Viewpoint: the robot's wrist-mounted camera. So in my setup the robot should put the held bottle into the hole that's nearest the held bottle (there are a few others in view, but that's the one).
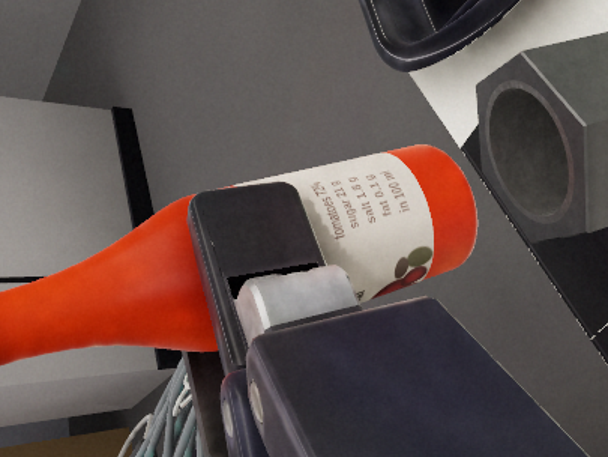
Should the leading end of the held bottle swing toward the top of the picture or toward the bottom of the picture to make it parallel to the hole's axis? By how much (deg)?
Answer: 1° up
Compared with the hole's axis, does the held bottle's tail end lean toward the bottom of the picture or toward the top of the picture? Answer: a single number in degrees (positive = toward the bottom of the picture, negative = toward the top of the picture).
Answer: -1
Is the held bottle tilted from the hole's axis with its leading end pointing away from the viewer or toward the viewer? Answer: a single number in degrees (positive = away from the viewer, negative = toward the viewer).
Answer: +10
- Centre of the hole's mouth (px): (525, 152)
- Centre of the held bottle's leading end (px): (442, 203)
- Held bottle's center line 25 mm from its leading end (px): (358, 227)
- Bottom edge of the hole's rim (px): (546, 216)
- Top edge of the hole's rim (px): (505, 89)
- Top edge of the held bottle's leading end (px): (426, 146)
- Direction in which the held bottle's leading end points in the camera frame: [0.84, -0.15, 0.52]
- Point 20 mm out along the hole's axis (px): (461, 170)
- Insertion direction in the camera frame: [0.91, -0.21, 0.37]
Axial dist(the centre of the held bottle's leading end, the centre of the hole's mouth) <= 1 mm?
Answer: No
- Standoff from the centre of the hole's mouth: 27 mm
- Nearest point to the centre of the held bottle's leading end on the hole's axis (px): (437, 177)
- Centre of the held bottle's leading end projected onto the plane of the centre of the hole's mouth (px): (530, 176)
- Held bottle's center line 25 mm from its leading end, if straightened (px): (352, 231)
